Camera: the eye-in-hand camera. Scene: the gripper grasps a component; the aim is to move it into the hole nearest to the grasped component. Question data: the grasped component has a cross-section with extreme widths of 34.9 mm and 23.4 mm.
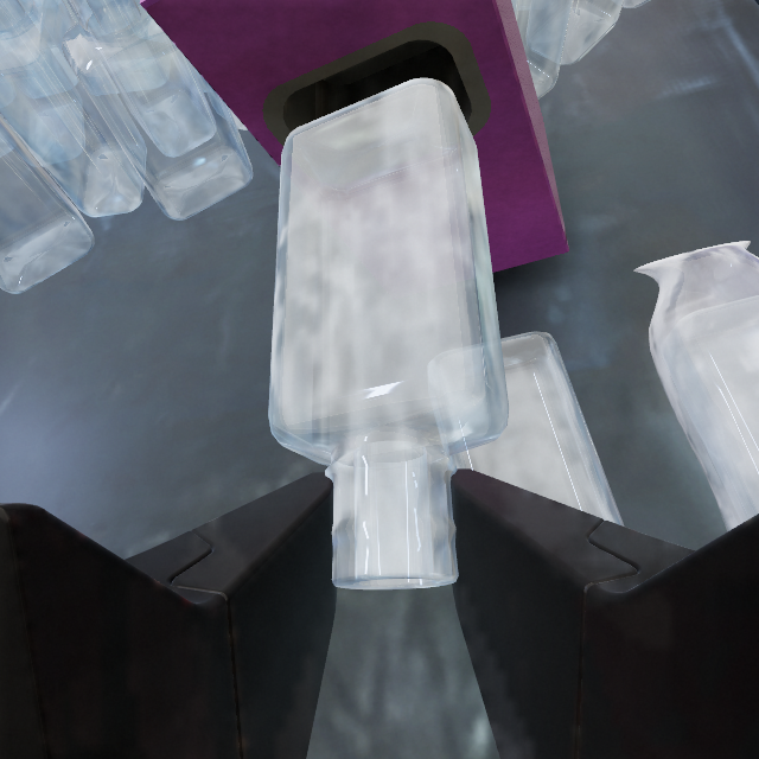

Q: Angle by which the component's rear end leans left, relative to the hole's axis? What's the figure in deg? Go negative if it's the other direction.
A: 1
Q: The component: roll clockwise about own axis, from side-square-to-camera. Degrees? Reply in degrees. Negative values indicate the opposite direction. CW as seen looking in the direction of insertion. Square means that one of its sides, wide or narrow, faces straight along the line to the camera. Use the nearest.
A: -24
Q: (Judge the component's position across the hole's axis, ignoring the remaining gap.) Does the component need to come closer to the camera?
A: No.
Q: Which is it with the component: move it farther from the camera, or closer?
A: Move it farther from the camera, 3 mm.
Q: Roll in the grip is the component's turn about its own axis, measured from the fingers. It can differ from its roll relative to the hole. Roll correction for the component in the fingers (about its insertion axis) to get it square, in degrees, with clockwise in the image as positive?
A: 25°
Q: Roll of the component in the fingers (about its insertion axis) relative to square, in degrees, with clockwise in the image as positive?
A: -25°
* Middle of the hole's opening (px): (377, 114)
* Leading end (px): (378, 141)
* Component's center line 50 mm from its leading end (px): (387, 377)
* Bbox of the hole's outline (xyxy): [283, 40, 470, 173]
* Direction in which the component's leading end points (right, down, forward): [-0.03, -0.91, 0.41]
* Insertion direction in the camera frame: [-0.04, -0.91, 0.41]
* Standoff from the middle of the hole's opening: 10 mm
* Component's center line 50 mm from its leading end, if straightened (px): (390, 378)
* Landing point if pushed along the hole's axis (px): (376, 102)
